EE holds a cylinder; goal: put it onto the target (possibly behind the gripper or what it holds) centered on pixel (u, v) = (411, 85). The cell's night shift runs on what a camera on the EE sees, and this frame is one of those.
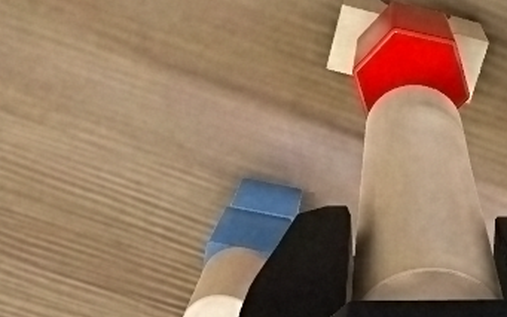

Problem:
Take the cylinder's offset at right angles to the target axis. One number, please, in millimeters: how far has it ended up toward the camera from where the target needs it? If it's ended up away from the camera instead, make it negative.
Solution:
-4.4 mm

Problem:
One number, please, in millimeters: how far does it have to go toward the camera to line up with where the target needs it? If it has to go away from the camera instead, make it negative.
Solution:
+4.4 mm
